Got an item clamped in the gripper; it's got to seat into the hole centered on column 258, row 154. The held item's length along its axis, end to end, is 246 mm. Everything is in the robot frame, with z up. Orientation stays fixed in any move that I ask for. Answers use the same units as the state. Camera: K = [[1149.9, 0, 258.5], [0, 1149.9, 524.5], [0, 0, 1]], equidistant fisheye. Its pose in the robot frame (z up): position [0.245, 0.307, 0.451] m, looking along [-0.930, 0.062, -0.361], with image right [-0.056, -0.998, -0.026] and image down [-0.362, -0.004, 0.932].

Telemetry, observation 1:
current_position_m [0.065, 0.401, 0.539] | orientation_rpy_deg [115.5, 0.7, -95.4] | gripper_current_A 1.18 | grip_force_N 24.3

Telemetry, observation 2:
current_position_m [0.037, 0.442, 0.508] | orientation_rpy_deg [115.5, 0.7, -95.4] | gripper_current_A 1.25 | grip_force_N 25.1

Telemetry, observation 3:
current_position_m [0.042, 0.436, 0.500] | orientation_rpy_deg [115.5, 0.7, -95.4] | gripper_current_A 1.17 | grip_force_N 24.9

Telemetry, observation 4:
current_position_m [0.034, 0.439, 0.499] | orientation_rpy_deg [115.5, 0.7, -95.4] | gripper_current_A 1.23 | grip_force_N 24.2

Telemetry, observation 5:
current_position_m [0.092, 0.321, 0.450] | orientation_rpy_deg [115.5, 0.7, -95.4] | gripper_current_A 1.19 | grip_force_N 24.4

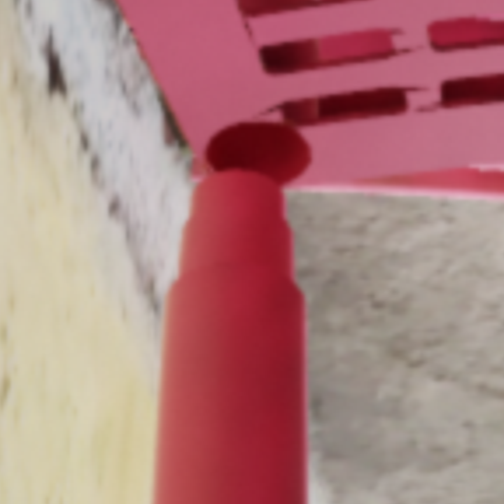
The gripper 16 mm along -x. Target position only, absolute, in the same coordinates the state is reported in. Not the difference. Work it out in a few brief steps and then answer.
Now at [0.092, 0.321, 0.450]
Move by [-0.016, 0.000, 0.000]
x: 0.092 - 0.016 = 0.076
y: 0.321 + 0.000 = 0.321
z: 0.450 + 0.000 = 0.450
=> [0.076, 0.321, 0.450]

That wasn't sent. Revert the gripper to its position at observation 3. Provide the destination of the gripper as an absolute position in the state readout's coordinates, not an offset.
[0.042, 0.436, 0.500]
